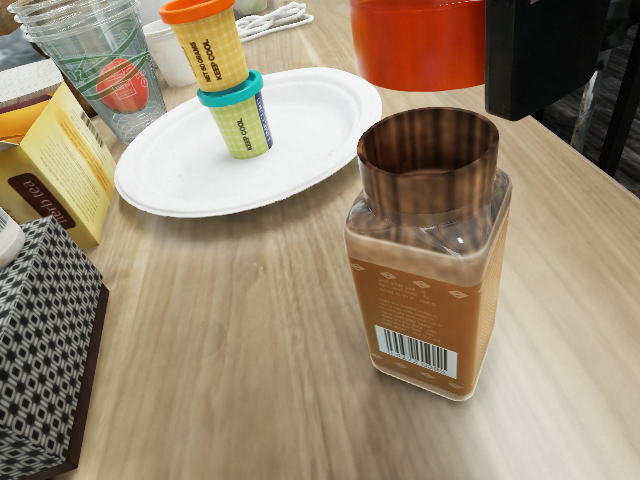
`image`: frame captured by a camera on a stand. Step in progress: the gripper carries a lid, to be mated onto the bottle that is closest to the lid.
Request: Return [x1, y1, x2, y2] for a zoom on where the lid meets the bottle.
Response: [290, 0, 600, 310]
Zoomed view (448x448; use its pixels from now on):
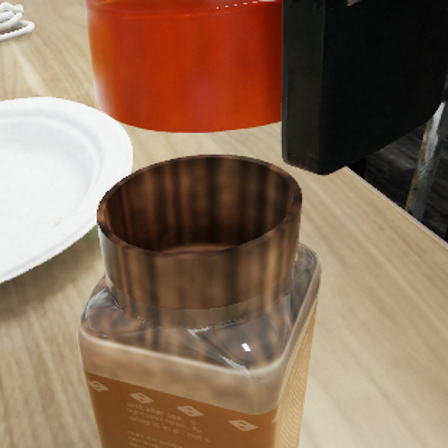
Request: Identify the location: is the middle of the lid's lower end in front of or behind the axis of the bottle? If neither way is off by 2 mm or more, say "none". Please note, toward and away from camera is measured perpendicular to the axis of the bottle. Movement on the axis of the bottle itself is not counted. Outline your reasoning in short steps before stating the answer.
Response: Bottom at (227, 74), bottle at (194, 200)
Gap along the axis ≈ 20.5 mm
Pushed straight on, it lands at (226, 184)
Its miss has a component of 13.6 px away from the viewer
Scale that way ≈ 2.7 px/mm
Offset = 13.6 / 2.7 = 5.0 mm
Final answer: Behind
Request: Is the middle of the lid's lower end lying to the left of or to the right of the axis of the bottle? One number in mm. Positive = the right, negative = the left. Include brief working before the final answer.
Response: Bottom at (227, 74), bottle at (194, 200)
Gap along the axis ≈ 20.5 mm
Pushed straight on, it lands at (226, 184)
Its miss has a component of 32.6 px to the right
Scale that way ≈ 5.52 px/mm
Offset = 32.6 / 5.52 = 5.9 mm
Final answer: 5.9
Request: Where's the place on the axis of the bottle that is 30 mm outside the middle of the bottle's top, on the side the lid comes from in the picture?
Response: (188, 27)
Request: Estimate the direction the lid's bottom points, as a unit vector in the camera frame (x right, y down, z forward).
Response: [0.20, 0.72, 0.66]
